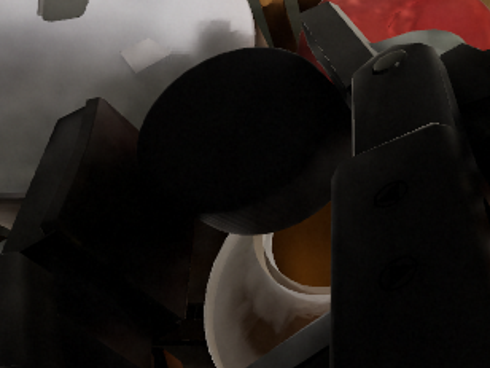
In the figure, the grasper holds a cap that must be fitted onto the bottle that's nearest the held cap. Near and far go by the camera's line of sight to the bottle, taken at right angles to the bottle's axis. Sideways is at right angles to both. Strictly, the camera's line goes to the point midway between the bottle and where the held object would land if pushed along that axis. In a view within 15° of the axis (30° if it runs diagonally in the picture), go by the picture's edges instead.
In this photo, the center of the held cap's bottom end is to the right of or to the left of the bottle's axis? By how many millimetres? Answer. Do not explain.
Left, 3.0 mm

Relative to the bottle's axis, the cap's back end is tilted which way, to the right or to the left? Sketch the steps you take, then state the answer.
Bottom at (276, 153)
10 mm back along its center line: (246, 129)
If it were straight, that would be at (263, 128)
The difference has a component of 15.5 px to the left
At about 7.16 px/mm, that's 15.5 / 7.16 = 2.2 mm
Its back end leans asin(2.2 / 10) = 13° that way, so its bottom points to the right
So: Left

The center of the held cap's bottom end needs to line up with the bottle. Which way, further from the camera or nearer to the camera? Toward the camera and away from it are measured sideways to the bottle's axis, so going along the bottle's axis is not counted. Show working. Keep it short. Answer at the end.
Bottom at (276, 153), bottle at (333, 221)
Gap along the axis ≈ 7.6 mm
Pushed straight on, it lands at (285, 169)
Its miss has a component of 67.3 px further from the camera
Scale that way ≈ 4.9 px/mm
Offset = 67.3 / 4.9 = 13.7 mm
So: Nearer

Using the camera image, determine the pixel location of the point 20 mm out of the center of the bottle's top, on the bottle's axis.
(315, 182)

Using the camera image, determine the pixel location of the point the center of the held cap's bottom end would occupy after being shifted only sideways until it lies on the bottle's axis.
(326, 208)
